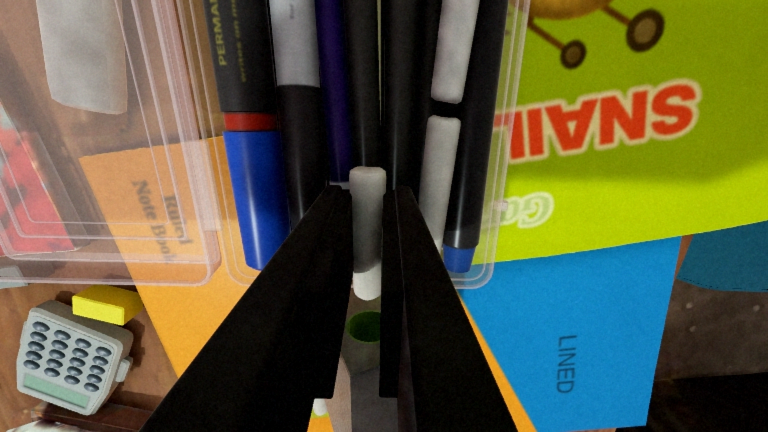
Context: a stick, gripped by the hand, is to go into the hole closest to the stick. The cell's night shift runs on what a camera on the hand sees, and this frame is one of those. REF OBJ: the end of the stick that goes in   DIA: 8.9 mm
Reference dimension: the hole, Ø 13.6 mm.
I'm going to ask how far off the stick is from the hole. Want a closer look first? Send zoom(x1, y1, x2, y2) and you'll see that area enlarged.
zoom(270, 150, 510, 390)
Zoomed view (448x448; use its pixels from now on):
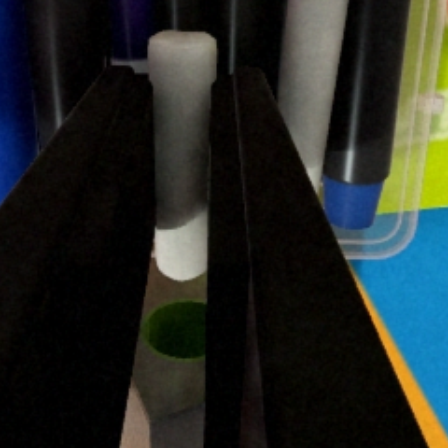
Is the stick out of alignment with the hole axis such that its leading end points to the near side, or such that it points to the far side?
far side
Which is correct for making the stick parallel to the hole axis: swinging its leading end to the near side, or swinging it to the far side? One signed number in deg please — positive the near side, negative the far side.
3.7
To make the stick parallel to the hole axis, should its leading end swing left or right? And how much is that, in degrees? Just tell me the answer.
right, 0.1°
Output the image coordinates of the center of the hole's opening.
(187, 327)
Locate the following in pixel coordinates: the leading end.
(183, 266)
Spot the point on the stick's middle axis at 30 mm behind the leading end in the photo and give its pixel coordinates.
(183, 82)
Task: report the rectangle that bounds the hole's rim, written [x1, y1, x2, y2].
[144, 301, 229, 358]
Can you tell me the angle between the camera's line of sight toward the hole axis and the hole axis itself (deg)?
51.2°
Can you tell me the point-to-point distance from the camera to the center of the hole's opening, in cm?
9.3 cm
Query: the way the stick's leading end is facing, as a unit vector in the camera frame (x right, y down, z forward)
[-0.02, 0.93, 0.37]
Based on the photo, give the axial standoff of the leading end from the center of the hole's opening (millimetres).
11 mm
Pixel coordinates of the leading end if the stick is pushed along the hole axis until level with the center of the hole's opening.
(183, 326)
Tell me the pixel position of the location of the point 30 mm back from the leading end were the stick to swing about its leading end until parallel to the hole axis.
(182, 78)
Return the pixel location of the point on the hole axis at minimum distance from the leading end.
(187, 267)
